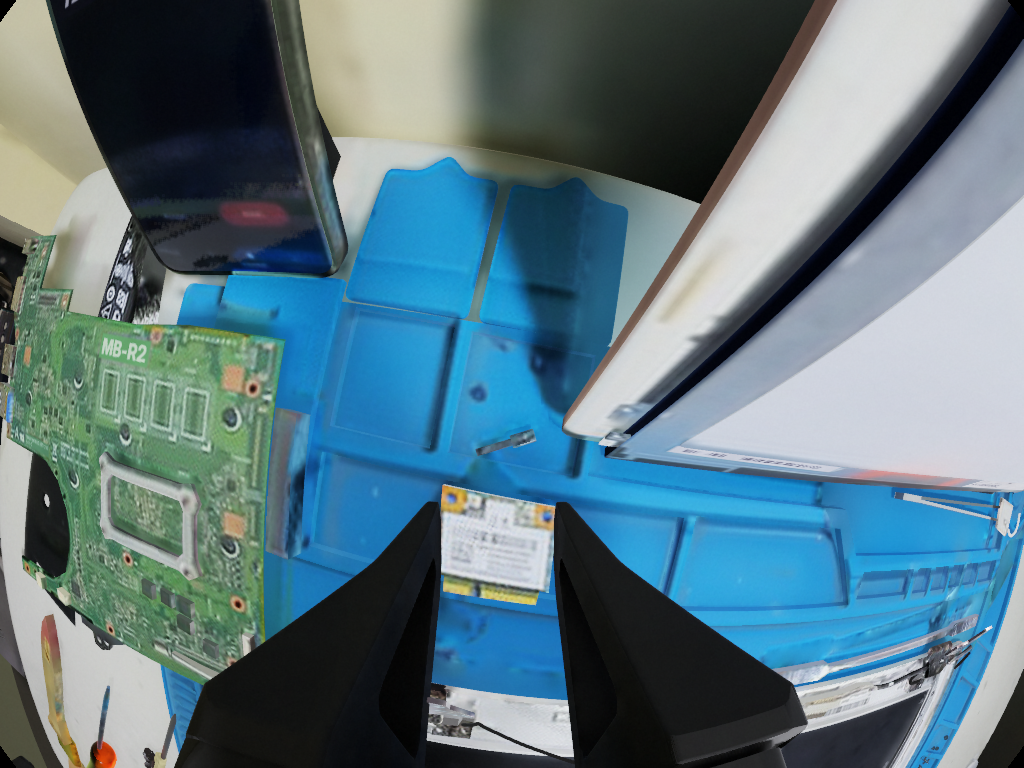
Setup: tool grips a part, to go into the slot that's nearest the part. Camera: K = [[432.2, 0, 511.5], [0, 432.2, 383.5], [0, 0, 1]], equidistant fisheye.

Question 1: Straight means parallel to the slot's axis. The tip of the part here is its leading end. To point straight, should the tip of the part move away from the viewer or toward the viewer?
toward
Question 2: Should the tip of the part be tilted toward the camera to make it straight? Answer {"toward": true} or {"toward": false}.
{"toward": true}
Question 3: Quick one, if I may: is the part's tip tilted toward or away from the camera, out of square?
Away
